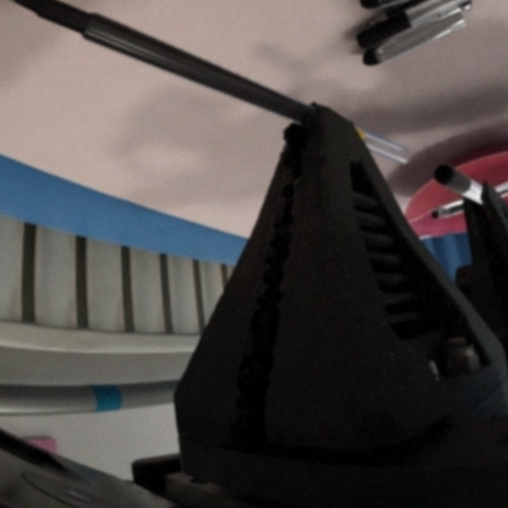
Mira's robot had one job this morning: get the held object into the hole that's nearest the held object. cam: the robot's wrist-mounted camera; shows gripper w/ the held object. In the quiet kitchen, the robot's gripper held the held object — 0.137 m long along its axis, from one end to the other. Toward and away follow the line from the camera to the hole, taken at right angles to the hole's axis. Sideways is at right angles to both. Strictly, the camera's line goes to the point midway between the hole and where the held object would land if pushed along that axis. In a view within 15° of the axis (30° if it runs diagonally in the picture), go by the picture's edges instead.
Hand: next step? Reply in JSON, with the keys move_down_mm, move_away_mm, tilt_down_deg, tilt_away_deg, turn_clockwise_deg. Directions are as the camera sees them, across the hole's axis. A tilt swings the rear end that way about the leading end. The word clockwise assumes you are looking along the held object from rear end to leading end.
{"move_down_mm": -1.9, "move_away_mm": 0.2, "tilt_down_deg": -4, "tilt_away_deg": 3, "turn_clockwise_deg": 0}
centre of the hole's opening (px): (442, 173)
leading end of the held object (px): (404, 155)
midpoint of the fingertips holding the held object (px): (323, 116)
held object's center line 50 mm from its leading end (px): (318, 120)
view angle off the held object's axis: 28.5°
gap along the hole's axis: 35.6 mm
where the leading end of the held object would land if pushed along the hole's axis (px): (440, 177)
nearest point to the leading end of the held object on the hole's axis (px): (406, 150)
